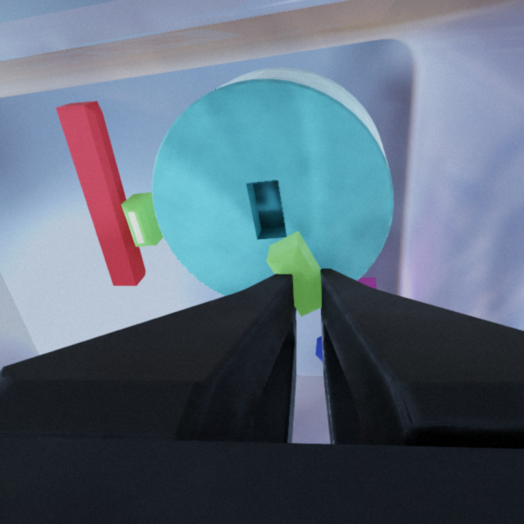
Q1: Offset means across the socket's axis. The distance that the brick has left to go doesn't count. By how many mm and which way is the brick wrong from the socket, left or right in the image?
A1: 12 mm right
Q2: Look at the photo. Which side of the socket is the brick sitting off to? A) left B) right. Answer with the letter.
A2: B
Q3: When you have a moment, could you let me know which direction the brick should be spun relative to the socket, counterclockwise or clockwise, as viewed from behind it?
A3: Clockwise
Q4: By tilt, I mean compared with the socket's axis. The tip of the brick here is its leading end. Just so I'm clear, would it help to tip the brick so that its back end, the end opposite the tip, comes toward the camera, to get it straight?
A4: No
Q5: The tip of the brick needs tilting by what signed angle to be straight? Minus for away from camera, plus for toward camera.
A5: +7°
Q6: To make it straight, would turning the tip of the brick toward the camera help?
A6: Yes
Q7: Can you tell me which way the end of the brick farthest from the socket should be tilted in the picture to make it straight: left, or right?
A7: Left
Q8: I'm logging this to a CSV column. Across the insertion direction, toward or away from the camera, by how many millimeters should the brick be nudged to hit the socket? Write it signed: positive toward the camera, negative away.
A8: 5
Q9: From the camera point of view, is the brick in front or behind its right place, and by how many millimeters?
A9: Behind, 5 mm
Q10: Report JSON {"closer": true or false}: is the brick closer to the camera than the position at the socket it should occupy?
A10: {"closer": false}
